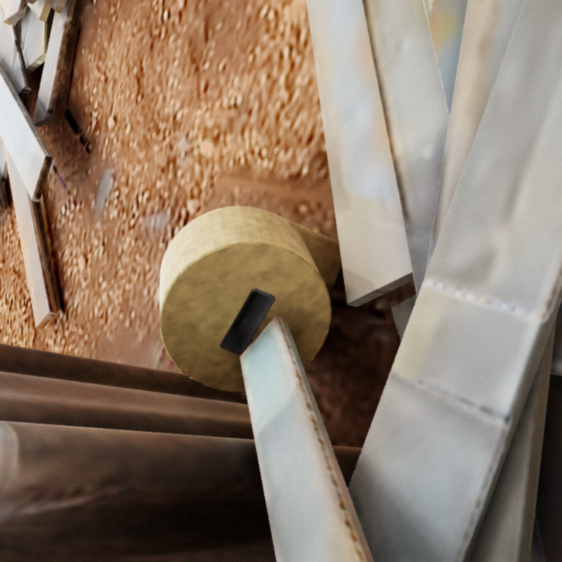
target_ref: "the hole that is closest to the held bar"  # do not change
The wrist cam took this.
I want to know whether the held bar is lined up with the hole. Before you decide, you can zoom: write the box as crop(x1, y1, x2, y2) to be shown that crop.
crop(110, 230, 400, 520)
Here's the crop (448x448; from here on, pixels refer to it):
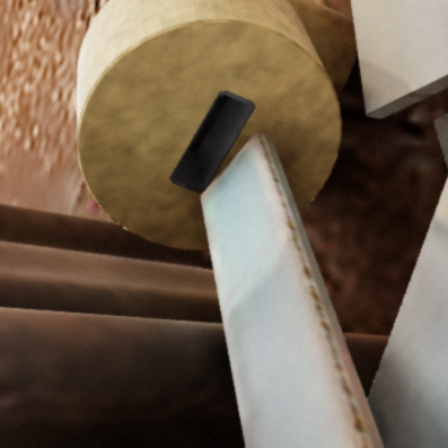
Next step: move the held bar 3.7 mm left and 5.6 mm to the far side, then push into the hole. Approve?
No. That move goes the wrong way. Swing the held bar's rear end 5° to the far side, pivoting on its leading end. Roll it 12° counterclockwise, as seen from its rear end. Move the held bar 3.7 mm left and 5.6 mm to the near side. Then push it straight in.
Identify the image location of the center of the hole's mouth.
(212, 142)
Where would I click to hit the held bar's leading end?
(236, 171)
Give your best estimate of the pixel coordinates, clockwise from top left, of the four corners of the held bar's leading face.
(257, 130), (275, 143), (216, 210), (198, 198)
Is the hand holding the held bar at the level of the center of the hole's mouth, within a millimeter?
No
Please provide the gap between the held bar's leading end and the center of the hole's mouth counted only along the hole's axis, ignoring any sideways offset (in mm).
4.3
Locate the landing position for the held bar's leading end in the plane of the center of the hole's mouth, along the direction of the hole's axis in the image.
(234, 160)
